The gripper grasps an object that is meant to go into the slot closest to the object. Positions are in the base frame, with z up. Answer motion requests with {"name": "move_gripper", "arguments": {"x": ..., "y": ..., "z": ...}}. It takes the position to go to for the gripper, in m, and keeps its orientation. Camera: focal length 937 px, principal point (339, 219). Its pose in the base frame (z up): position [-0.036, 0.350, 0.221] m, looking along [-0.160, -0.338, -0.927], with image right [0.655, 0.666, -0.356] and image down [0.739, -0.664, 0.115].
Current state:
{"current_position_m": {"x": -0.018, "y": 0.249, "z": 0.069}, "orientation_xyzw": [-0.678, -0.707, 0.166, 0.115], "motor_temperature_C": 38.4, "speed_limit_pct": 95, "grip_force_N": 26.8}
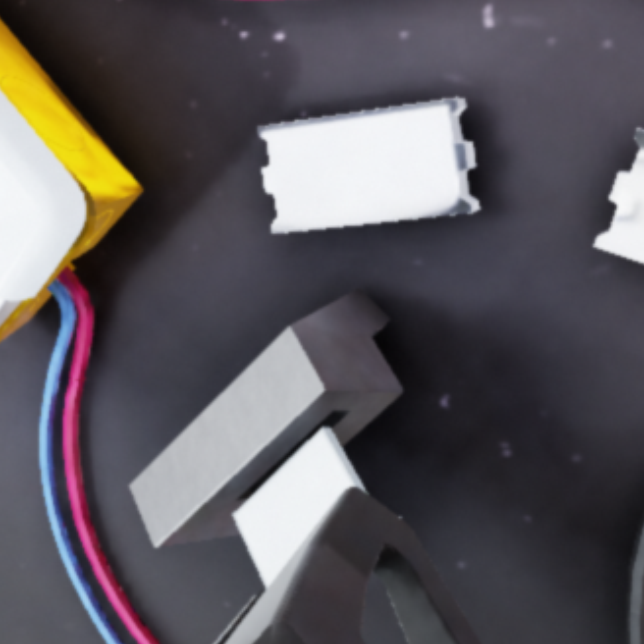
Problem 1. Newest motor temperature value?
38.4 C

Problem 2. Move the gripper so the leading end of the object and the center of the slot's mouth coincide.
{"name": "move_gripper", "arguments": {"x": -0.019, "y": 0.248, "z": 0.061}}
